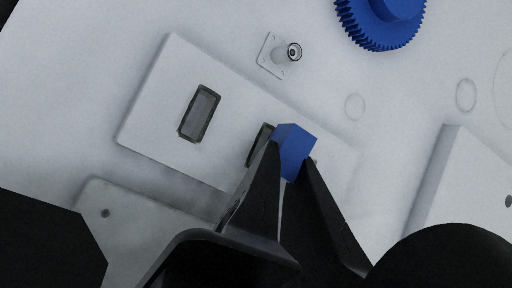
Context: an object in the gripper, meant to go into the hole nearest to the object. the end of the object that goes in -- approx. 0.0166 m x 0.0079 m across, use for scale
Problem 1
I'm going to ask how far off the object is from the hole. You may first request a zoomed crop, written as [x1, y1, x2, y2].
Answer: [210, 100, 330, 220]
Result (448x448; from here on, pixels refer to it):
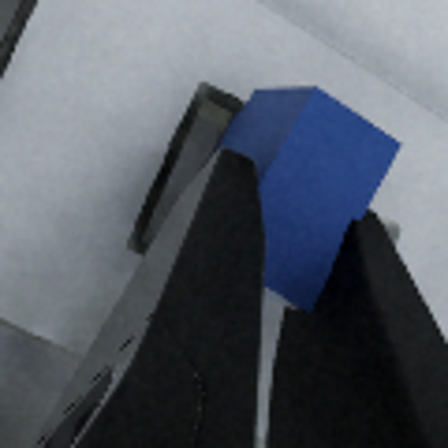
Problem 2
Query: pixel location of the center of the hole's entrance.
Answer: [209, 187]
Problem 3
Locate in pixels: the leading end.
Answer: [226, 187]
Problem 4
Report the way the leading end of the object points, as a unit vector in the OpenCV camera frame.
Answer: [-0.32, -0.03, 0.95]
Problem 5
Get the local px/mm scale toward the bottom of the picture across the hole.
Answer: 8.0
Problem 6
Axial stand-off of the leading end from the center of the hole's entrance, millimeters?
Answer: 3.6 mm
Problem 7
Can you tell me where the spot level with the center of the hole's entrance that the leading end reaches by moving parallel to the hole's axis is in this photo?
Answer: [211, 185]
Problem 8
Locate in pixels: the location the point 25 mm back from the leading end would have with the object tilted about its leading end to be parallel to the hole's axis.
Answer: [347, 206]
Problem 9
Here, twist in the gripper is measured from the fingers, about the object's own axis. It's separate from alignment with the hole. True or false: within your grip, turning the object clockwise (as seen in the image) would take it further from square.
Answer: True
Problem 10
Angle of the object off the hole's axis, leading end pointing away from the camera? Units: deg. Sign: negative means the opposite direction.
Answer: 11
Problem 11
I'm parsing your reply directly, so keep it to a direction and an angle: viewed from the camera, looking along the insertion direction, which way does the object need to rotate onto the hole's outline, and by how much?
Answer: counterclockwise 5°
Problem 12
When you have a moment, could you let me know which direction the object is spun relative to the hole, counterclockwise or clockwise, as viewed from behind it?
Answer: Clockwise
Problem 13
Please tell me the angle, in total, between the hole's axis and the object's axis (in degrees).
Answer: 11°
